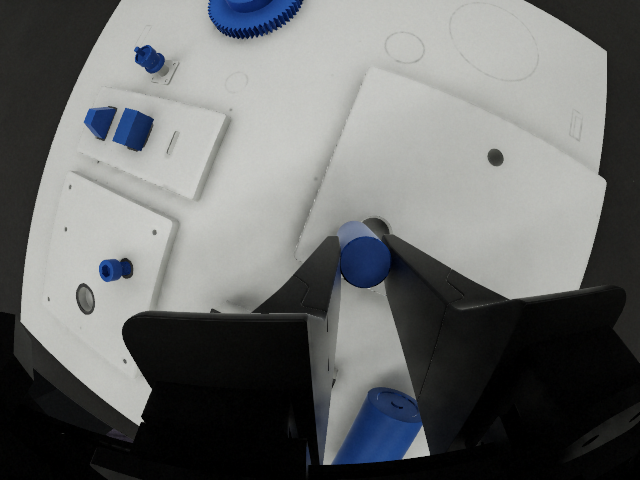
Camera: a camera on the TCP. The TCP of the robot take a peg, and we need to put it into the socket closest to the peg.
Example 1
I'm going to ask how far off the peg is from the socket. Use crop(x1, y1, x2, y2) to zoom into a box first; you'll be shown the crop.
crop(260, 180, 410, 330)
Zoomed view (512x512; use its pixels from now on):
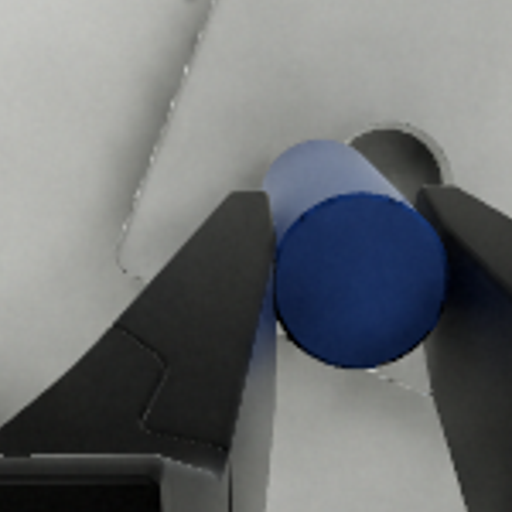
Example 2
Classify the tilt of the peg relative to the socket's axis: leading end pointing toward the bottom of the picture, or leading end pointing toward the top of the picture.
Up
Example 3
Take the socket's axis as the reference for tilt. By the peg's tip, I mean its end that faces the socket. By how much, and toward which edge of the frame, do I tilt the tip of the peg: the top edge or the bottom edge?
8° toward the bottom edge
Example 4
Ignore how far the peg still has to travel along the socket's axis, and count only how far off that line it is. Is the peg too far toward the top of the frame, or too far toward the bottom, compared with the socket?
Too far toward the bottom
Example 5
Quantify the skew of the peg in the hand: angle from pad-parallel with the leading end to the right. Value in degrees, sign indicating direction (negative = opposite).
1
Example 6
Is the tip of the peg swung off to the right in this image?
No.
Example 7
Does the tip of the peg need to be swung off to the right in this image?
Yes.
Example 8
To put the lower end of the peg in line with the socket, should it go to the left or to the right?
Right
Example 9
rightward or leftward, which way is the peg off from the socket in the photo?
leftward
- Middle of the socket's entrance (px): (390, 184)
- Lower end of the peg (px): (320, 198)
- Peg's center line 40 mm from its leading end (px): (354, 259)
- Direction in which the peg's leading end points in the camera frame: [0.02, -0.15, 0.99]
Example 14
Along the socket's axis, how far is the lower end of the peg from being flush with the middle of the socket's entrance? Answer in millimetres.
Can't tell exactly from nearly end-on: probably 0 to 10 mm. A look from the side would settle it.
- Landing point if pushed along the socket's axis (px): (320, 198)
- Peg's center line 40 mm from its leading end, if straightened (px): (311, 201)
